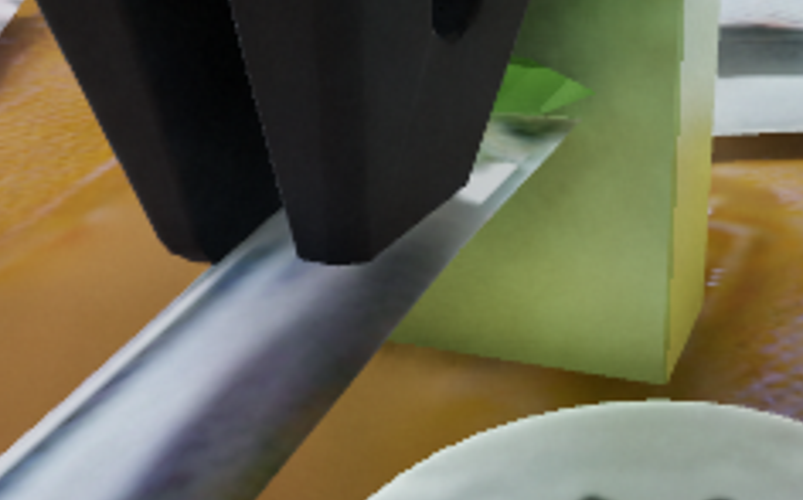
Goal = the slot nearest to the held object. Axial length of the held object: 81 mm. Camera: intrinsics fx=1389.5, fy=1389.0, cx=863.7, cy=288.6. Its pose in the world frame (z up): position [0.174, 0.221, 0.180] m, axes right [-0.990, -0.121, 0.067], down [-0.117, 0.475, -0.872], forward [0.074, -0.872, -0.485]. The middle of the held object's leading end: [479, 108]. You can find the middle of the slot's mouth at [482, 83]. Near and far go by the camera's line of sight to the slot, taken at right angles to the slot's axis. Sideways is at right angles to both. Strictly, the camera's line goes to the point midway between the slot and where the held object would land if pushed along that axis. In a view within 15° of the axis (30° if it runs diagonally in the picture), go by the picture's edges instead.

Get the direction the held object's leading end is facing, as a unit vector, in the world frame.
[0.01, -1.00, 0.00]
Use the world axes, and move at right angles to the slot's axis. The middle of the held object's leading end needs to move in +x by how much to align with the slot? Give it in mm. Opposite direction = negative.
0
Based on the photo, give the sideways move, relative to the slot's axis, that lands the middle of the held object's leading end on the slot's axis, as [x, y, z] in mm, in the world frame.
[-0.3, 0.0, 2.1]
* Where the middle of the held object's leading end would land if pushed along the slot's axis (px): [480, 108]
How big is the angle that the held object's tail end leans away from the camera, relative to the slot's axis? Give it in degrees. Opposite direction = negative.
0
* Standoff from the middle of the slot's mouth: 0 mm
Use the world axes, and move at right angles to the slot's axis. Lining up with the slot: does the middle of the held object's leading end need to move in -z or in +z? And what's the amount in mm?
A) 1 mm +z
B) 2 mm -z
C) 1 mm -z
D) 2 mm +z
D
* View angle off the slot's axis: 30°
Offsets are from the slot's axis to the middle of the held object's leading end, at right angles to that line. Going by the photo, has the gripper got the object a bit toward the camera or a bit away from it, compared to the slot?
A bit away from the camera, 2 mm.
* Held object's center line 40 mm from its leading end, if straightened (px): [210, 377]
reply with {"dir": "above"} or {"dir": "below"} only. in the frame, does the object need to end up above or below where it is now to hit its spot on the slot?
{"dir": "above"}
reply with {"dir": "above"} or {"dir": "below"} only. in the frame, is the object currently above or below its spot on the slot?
{"dir": "below"}
